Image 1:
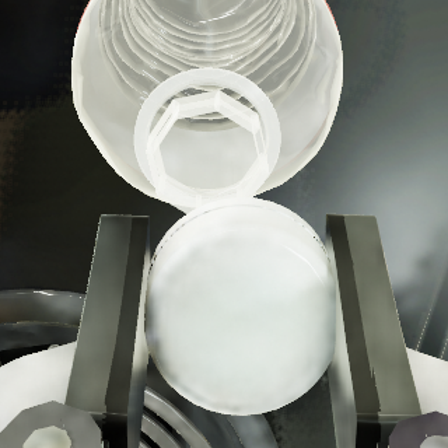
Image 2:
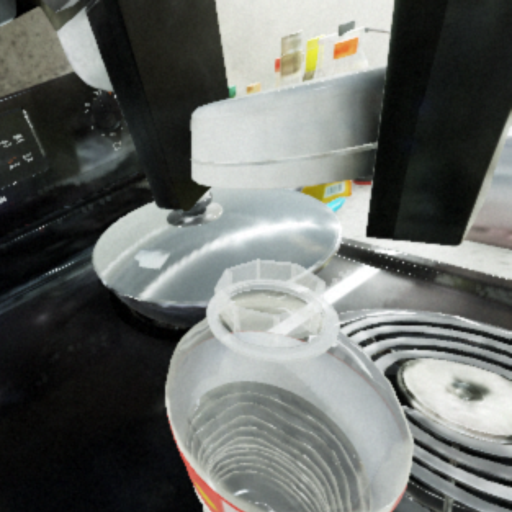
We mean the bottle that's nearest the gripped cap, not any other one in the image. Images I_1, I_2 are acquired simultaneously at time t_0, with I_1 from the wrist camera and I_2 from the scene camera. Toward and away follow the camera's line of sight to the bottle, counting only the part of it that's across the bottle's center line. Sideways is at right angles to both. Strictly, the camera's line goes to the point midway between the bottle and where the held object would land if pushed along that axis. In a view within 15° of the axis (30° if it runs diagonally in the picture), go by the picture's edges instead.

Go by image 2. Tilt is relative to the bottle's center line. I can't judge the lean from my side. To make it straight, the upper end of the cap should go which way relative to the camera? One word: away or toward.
toward

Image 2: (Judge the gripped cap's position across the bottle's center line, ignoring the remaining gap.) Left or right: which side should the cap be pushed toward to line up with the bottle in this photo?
left

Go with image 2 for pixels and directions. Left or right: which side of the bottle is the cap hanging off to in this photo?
right

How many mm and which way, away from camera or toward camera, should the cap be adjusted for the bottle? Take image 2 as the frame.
7.5 mm away from the camera.

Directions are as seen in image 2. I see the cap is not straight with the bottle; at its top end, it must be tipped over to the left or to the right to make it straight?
It must be tipped to the left.

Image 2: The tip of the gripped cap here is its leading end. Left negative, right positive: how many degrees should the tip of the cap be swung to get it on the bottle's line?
3°
